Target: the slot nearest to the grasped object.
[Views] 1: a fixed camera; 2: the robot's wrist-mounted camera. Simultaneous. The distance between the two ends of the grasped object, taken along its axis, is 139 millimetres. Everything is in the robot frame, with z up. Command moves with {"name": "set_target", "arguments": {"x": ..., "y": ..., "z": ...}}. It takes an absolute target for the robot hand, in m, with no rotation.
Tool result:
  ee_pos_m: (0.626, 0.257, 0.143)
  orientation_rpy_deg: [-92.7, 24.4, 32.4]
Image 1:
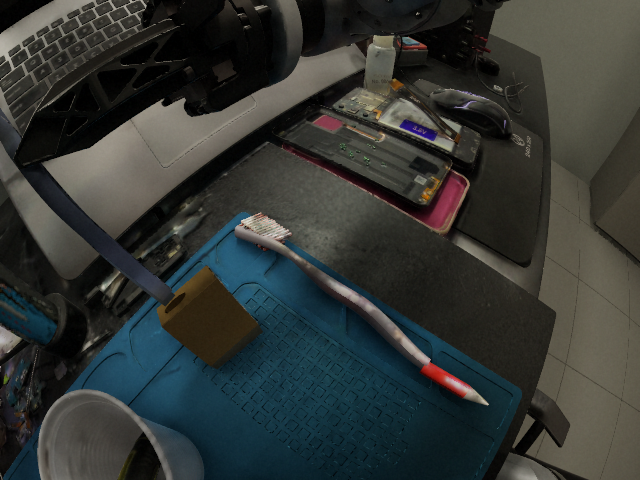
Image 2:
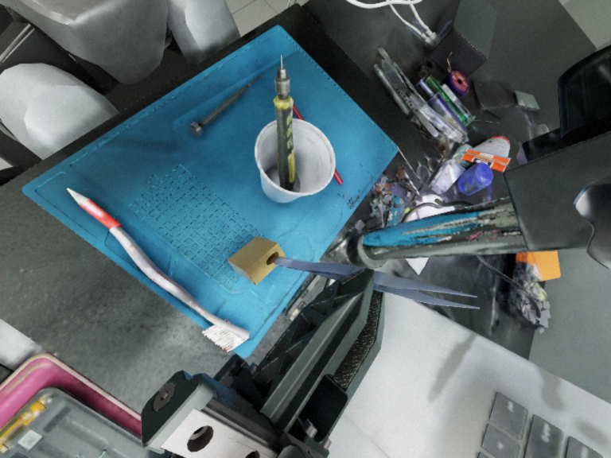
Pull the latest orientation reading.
[-92.7, 24.4, 32.4]
